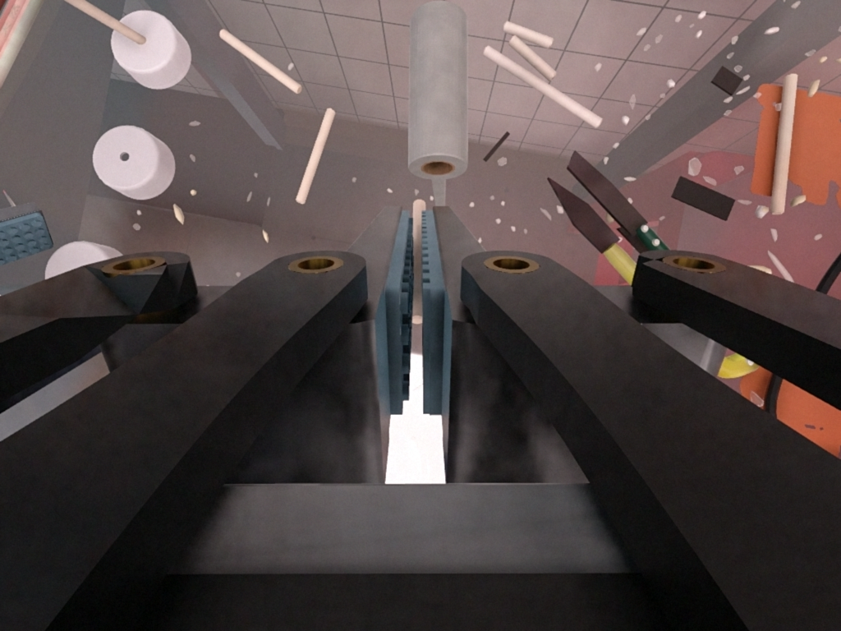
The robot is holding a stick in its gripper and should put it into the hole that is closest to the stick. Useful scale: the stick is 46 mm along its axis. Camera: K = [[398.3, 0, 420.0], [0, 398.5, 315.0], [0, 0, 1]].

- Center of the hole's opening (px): (437,168)
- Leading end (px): (419,202)
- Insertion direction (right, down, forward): [0.01, -1.00, 0.05]
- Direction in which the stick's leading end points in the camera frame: [0.01, -0.86, 0.51]
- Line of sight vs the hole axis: 66.8°
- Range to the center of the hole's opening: 14.2 cm
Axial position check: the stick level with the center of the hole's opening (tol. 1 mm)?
No
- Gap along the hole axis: 11.1 mm
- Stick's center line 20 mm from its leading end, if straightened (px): (418,261)
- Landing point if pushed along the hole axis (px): (419,170)
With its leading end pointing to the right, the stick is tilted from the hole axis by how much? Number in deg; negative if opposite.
-0.2
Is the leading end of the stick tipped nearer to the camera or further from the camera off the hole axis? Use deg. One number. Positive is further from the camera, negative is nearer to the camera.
+28.0
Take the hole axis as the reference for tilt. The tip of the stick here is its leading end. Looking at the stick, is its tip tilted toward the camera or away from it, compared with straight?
away
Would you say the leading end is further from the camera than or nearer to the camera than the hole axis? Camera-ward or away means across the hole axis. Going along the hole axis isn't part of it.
Further
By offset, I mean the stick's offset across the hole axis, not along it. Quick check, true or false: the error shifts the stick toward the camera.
False
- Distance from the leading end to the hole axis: 6.4 mm
